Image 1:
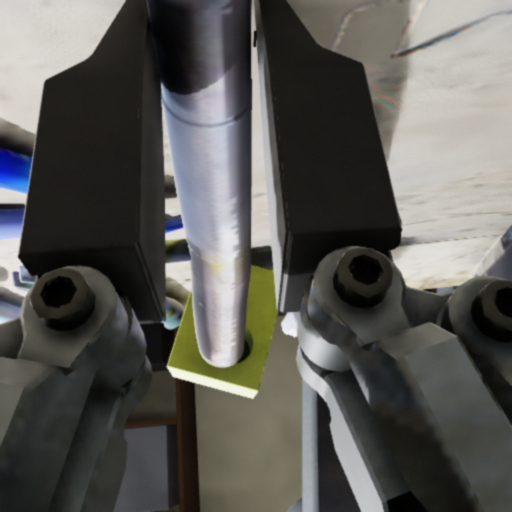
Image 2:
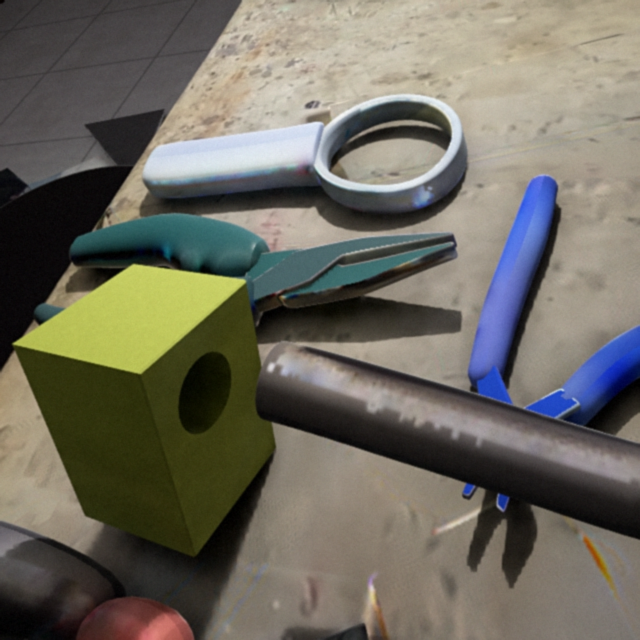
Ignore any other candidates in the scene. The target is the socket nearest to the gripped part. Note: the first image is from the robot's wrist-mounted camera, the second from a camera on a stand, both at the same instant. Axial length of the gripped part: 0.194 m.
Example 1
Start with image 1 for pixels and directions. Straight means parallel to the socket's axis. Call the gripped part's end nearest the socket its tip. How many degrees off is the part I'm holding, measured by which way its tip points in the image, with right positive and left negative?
2°

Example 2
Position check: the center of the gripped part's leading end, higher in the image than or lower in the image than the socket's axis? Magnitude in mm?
Lower, 5.6 mm

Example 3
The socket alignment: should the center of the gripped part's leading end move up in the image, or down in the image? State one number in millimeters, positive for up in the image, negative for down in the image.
+5.6

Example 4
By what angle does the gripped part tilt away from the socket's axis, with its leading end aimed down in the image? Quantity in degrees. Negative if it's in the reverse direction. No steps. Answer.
+9

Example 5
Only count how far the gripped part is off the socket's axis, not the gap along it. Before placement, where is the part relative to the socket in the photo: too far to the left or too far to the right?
It's too far to the left.

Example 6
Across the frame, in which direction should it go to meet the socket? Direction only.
right
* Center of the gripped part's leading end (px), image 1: [221, 346]
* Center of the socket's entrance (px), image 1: [230, 341]
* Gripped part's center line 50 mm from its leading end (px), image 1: [219, 295]
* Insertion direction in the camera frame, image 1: [-0.07, 0.33, 0.94]
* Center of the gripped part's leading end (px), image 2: [272, 379]
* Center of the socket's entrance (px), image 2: [206, 393]
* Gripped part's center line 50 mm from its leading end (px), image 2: [503, 446]
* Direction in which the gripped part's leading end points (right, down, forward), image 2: [-0.93, -0.23, 0.29]
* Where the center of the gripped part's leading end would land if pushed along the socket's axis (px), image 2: [206, 365]
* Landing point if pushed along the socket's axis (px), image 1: [221, 353]
